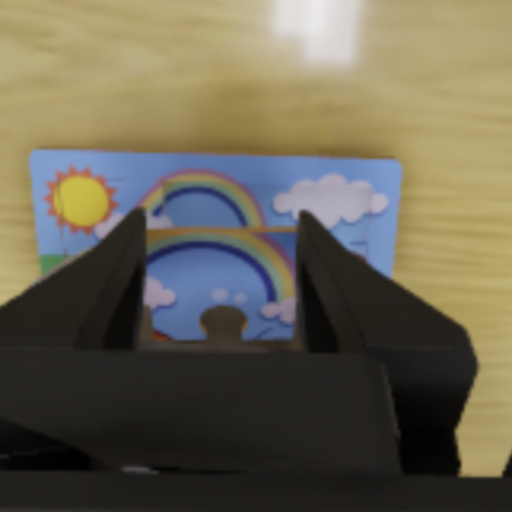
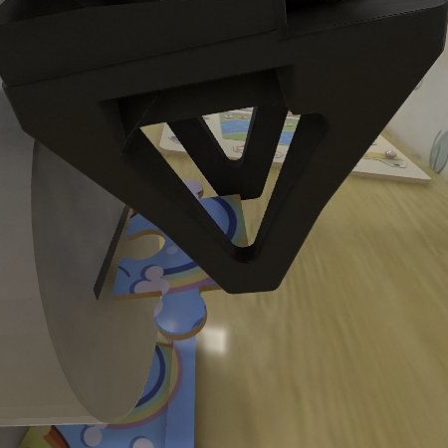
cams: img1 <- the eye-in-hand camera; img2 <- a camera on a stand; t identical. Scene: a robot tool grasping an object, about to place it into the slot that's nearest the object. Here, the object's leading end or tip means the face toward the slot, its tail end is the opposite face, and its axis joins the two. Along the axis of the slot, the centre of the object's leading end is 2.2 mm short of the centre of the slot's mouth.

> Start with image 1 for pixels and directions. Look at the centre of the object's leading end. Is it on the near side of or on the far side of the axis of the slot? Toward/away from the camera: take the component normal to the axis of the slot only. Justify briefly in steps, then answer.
Image 1: leading end at (223, 336), slot at (185, 348)
Image 2: leading end at (124, 248), slot at (122, 222)
Let g be the gap along the axis, d the offset away from image 1's camera, and s the offset to the right in image 1
s ≈ 12.0 mm
In image 1 it looks 2.6 mm out along the axis: 0.68 g + 0.73 d - 0.03 s = 2.6
In image 2 it looks -0.3 mm out along the axis: 0.95 g + 0.19 d - 0.23 s = -0.3
Solving: g = 2.2 mm, d = 2.0 mm
Final answer: far side

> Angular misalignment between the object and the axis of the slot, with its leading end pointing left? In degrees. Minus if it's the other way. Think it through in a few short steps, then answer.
Leading end at (223, 336)
30 mm back along its center line: (221, 264)
If it were straight, that would be at (223, 262)
The difference has a component of 1.3 px left
At about 3.55 px/mm, that's 1.3 / 3.55 = 0.4 mm
Its tail end leans asin(0.4 / 30) = 1° that way, so its leading end points right
Final answer: -1

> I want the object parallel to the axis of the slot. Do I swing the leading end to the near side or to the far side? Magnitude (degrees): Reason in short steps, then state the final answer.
Leading end at (223, 336)
30 mm back along its center line: (221, 264)
If it were straight, that would be at (223, 262)
The difference has a component of 1.3 px to the near side
At about 2.32 px/mm, that's 1.3 / 2.32 = 0.6 mm
Its tail end leans asin(0.6 / 30) = 1° that way, so its leading end points to the far side
Final answer: 1 degree to the near side

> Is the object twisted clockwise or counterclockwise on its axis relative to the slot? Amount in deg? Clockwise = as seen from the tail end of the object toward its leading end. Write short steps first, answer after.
Across its leading end, its midline runs from (155, 337) to (292, 335)
Matched to the slot, that would run from (155, 332) to (293, 341)
So it's rolled about 6° counterclockwise
Final answer: 6 degrees counterclockwise

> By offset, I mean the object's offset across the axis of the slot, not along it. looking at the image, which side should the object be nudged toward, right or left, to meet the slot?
left

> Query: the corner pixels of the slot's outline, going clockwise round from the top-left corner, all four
(68, 334), (307, 351), (307, 362), (64, 345)

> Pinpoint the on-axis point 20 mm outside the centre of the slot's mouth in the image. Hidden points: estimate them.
(182, 300)

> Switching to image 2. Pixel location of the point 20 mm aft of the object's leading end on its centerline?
(180, 241)

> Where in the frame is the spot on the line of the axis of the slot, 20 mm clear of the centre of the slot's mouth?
(174, 215)

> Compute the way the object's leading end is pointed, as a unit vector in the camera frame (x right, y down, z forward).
[-0.97, 0.17, 0.17]

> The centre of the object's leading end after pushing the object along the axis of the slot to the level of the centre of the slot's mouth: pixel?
(117, 249)

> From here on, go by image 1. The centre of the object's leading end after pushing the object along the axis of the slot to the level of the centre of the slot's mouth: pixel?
(223, 341)

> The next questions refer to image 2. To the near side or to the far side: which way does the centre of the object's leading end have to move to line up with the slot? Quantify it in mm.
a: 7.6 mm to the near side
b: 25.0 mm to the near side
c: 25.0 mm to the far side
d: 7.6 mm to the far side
d

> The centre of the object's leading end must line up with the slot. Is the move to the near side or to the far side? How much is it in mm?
7.6 mm to the far side
